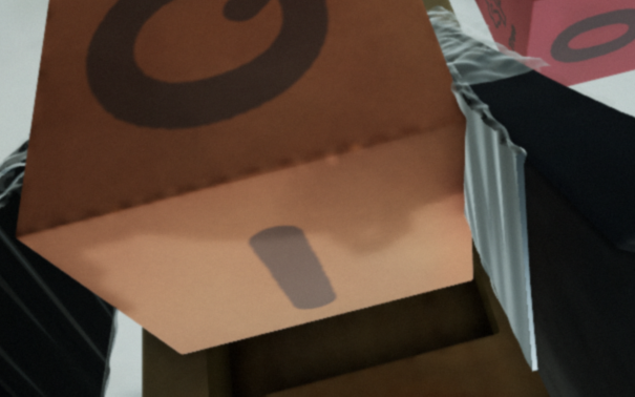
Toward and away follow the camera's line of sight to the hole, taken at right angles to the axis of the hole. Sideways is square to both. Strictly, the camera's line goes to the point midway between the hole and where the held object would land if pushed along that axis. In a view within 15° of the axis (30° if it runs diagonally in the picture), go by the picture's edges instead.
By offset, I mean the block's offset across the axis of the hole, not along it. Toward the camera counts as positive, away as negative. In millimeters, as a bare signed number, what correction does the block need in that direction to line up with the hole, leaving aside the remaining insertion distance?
2.6
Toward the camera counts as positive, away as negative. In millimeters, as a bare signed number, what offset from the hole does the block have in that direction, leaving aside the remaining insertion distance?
-2.6
